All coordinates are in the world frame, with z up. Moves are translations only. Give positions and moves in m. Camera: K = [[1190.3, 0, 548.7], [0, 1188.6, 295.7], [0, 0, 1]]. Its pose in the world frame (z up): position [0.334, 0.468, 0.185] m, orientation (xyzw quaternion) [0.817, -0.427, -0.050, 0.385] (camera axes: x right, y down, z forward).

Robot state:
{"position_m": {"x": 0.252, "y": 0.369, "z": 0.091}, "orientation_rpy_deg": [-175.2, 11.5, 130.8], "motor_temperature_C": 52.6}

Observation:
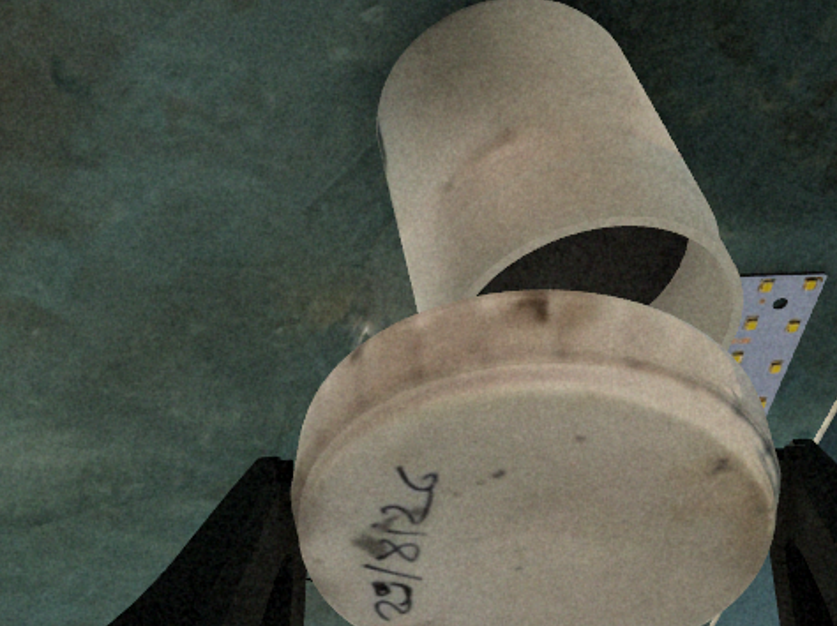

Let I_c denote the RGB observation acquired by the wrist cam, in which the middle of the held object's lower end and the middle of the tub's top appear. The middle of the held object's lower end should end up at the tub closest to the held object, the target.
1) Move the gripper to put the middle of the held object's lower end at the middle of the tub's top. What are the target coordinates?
{"x": 0.251, "y": 0.344, "z": 0.056}

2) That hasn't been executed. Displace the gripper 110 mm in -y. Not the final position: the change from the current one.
{"x": 0.000, "y": -0.110, "z": 0.000}
